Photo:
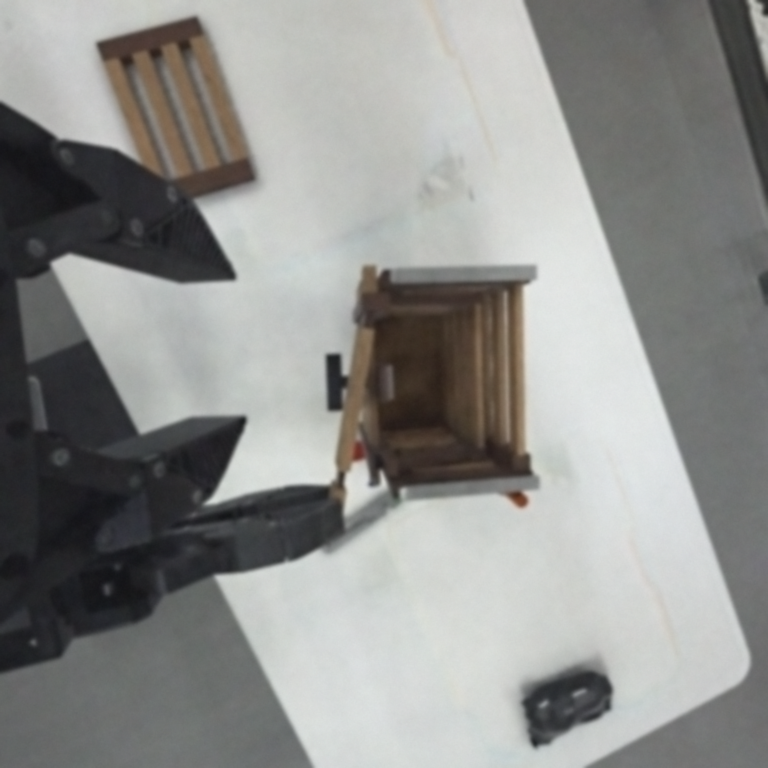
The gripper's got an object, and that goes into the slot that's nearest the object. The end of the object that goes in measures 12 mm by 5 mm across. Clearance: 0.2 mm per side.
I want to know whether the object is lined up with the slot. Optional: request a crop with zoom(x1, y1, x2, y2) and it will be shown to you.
zoom(310, 280, 410, 380)
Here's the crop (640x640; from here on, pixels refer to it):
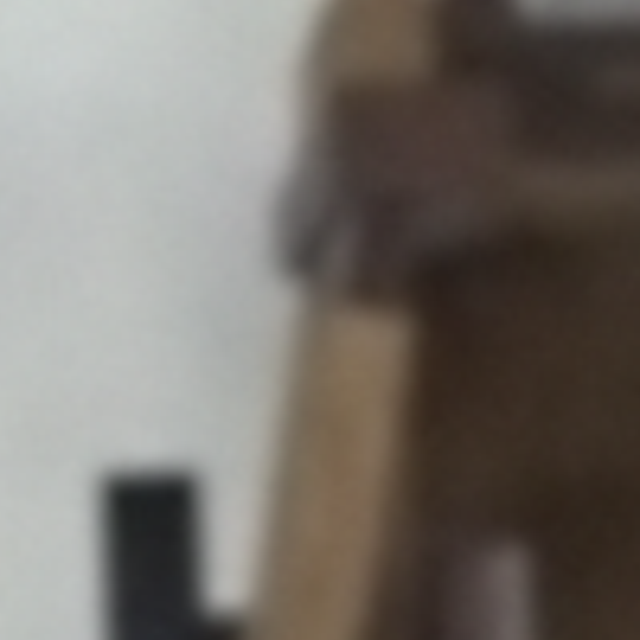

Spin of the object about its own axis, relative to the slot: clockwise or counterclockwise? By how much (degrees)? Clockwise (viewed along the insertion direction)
Unclear from this view: somewhere between 11 deg clockwise and 17 deg counterclockwise. I'd look again from closer, or from another side.

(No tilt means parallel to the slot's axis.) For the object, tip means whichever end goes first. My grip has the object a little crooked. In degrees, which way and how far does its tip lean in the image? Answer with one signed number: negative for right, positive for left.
-12°

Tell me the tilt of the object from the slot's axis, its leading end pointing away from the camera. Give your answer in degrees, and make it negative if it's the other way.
+1

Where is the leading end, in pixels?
(368, 222)

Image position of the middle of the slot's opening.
(389, 203)

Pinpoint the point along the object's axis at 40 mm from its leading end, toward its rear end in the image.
(309, 579)

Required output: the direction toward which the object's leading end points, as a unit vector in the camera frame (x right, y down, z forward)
[0.17, -0.98, -0.08]

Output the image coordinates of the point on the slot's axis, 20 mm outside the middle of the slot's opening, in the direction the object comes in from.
(398, 384)

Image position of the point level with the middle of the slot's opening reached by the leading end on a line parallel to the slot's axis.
(367, 203)

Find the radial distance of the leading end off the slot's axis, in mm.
2.6 mm
